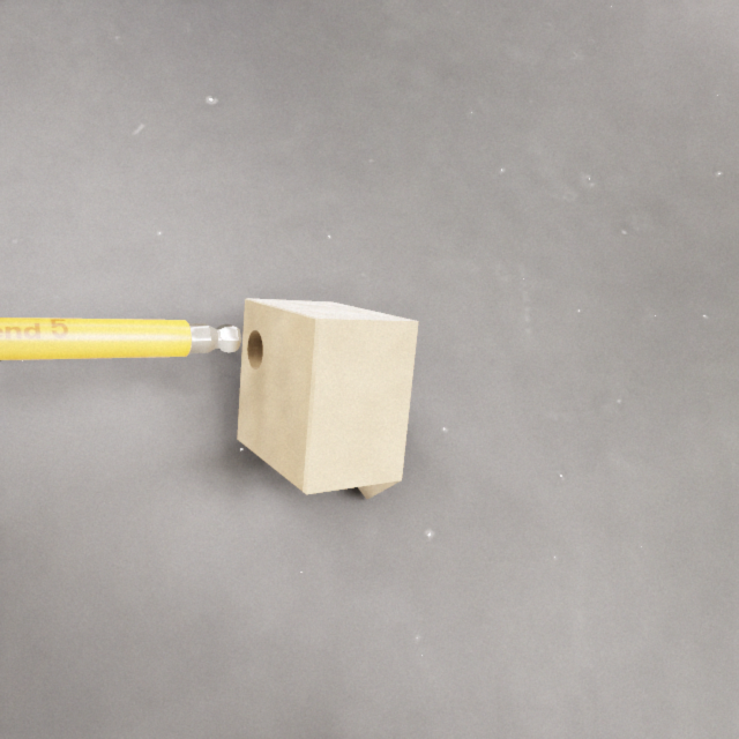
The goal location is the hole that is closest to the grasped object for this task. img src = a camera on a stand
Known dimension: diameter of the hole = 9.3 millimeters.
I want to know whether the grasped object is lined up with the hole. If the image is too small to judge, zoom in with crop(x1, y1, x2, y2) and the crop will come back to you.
crop(130, 250, 330, 450)
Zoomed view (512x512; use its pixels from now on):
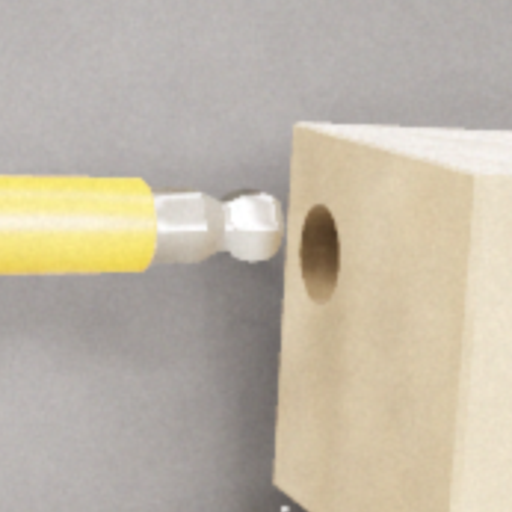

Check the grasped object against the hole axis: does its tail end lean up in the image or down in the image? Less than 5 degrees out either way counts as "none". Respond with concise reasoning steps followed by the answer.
Leading end at (274, 224)
10 mm back along its center line: (160, 224)
If it were straight, that would be at (159, 223)
The difference has a component of 1.1 px down in the image
At about 12.08 px/mm, that's 1.1 / 12.08 = 0.1 mm
Its tail end leans asin(0.1 / 10) = 1° that way, so its leading end points up in the image
So: none

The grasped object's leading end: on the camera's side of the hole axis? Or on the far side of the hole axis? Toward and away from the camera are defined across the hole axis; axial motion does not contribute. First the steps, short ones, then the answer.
Leading end at (274, 224), hole at (319, 254)
Gap along the axis ≈ 5.8 mm
Pushed straight in, it lands at (336, 225)
Its miss has a component of 17.6 px towards the camera
Scale that way ≈ 4.43 px/mm
Offset = 17.6 / 4.43 = 4.0 mm
So: Camera's side
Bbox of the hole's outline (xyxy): [299, 203, 339, 305]
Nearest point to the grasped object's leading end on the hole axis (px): (258, 254)
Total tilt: 1 degree
